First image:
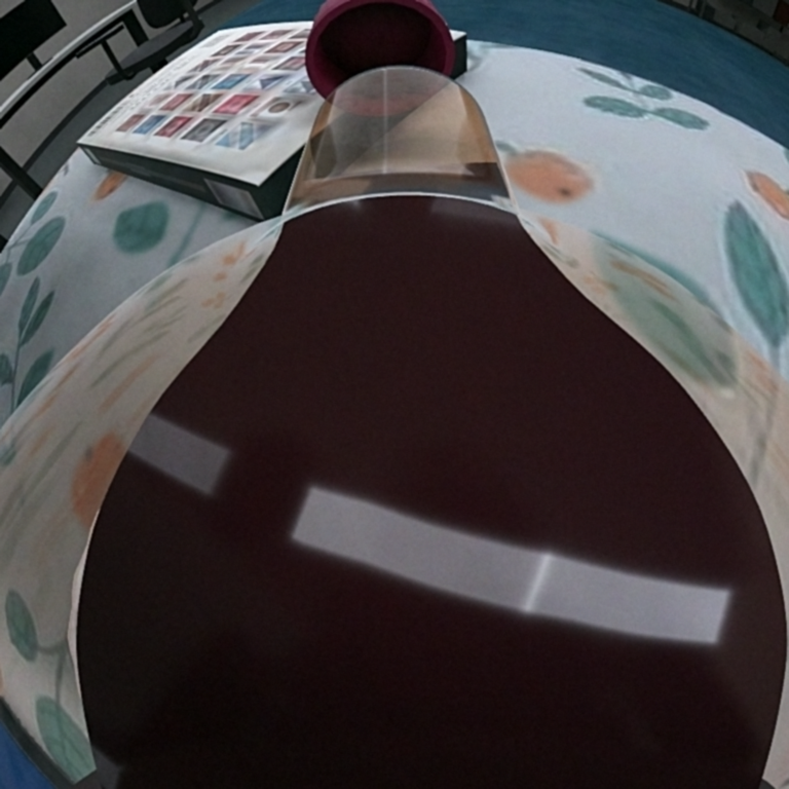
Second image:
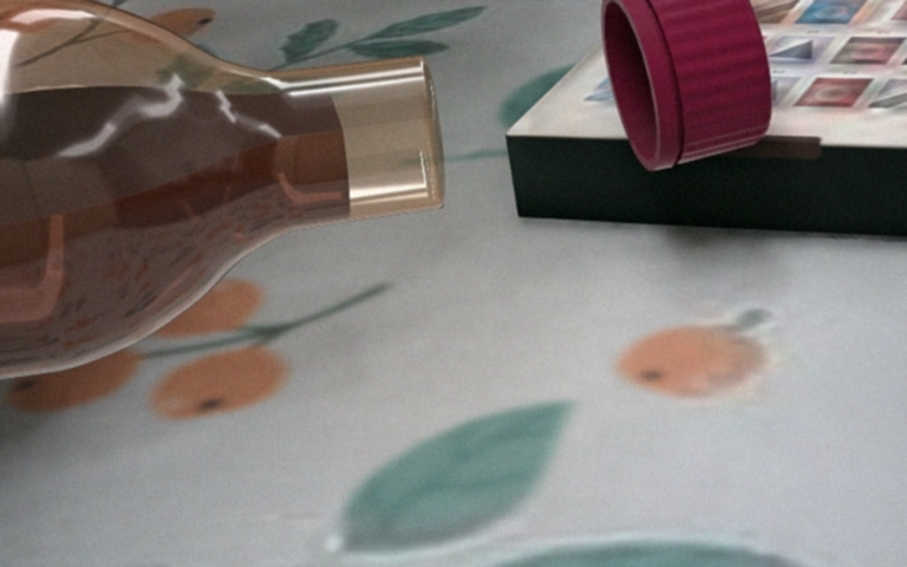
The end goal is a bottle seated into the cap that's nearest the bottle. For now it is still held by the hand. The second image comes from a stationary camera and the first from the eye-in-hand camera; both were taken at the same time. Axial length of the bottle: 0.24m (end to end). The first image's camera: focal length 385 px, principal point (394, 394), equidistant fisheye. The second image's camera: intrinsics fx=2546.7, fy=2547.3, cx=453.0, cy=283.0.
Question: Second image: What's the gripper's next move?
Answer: Tilt the bottle's rear end 7° down in the image, pivoting on its leading end. Then push it straight in.
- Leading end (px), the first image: (399, 144)
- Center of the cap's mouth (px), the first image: (380, 58)
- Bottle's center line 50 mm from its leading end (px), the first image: (414, 535)
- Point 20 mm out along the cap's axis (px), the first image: (388, 100)
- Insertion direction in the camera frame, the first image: [-0.10, -0.95, 0.30]
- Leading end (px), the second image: (433, 131)
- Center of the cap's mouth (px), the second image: (631, 81)
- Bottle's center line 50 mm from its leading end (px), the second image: (126, 171)
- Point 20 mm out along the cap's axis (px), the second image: (515, 110)
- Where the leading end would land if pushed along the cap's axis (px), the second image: (631, 81)
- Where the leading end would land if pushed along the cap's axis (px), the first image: (382, 58)
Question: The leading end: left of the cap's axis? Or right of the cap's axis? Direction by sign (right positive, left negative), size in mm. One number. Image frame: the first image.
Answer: 0.3
